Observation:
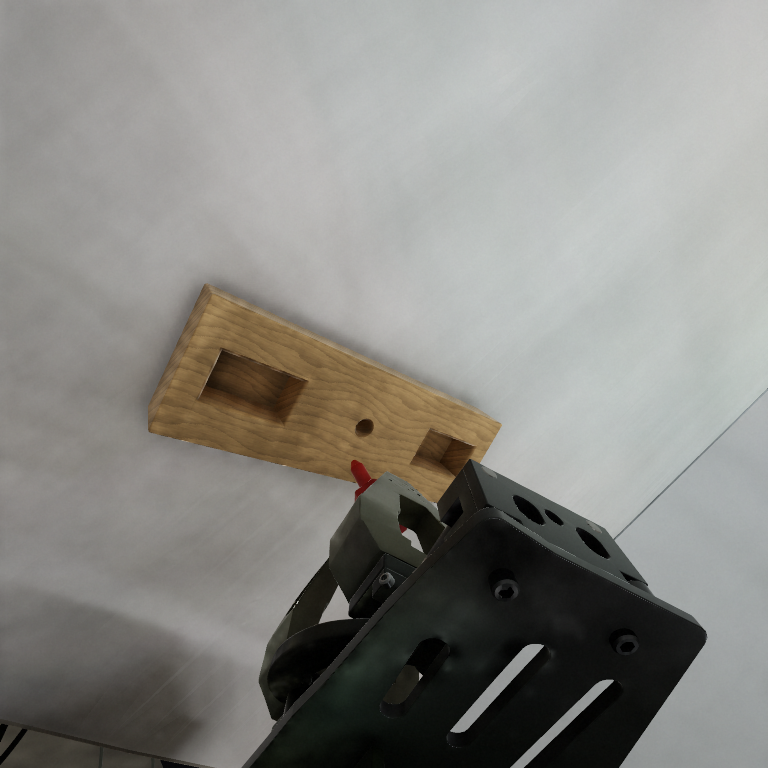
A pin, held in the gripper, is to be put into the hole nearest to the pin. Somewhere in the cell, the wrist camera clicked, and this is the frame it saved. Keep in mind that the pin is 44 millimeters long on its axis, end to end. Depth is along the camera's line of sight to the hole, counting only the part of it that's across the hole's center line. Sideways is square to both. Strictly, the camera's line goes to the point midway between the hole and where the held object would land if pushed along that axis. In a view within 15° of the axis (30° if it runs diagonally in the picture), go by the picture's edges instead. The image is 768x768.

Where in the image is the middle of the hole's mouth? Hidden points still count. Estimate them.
(364, 428)
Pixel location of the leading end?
(353, 461)
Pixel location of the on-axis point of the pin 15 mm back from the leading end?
(365, 482)
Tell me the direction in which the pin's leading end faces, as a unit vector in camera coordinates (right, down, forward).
[-0.42, -0.50, 0.76]
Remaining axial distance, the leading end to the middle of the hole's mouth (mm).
13.1 mm
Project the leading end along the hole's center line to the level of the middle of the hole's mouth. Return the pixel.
(343, 449)
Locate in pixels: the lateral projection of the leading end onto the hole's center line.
(375, 439)
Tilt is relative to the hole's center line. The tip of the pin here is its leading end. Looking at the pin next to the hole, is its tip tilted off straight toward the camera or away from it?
Its tip is tilted off toward the camera.
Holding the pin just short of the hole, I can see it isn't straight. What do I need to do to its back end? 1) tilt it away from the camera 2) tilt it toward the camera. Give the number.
2
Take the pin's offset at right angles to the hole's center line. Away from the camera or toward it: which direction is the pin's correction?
Toward the camera.
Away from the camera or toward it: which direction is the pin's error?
Away from the camera.
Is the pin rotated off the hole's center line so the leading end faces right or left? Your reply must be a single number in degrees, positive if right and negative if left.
6.2
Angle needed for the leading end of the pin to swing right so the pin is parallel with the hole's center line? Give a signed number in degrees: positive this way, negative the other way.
-6.2
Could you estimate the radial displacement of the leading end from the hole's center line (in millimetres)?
15.4 mm
